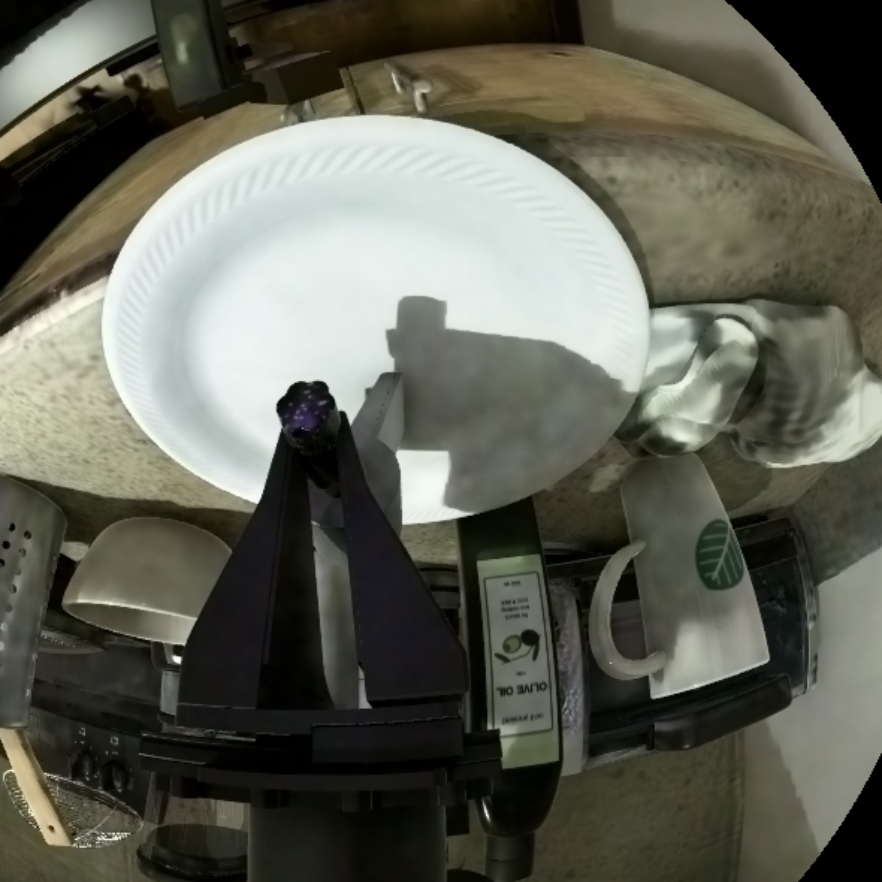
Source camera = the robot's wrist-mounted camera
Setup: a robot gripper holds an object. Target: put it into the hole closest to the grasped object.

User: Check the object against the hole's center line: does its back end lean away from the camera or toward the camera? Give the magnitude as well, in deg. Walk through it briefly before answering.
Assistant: If it were straight, the object would be seen about 34° from end-on
It's seen about 26° from end-on
Its back end leans 34 - 26 = 8° toward the camera, so its leading end points away from the camera
Final answer: toward, 8°

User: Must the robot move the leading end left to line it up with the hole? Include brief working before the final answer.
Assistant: Leading end at [327, 466], hole at [343, 476]
Gap along the axis ≈ 11.1 mm
Pushed straight in, it lands at [332, 483]
Its miss has a component of 12.0 px left
Scale that way ≈ 2.87 px/mm
Offset = 12.0 / 2.87 = 4.2 mm
Final answer: no

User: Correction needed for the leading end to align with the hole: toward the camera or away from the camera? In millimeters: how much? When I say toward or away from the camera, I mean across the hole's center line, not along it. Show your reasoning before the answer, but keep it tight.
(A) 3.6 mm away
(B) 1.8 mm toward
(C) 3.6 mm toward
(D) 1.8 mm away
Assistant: Leading end at [327, 466], hole at [343, 476]
Gap along the axis ≈ 11.1 mm
Pushed straight in, it lands at [332, 483]
Its miss has a component of 4.4 px toward the camera
Scale that way ≈ 2.45 px/mm
Offset = 4.4 / 2.45 = 1.8 mm
Final answer: D
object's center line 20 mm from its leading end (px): [317, 437]
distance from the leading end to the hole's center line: 4.6 mm
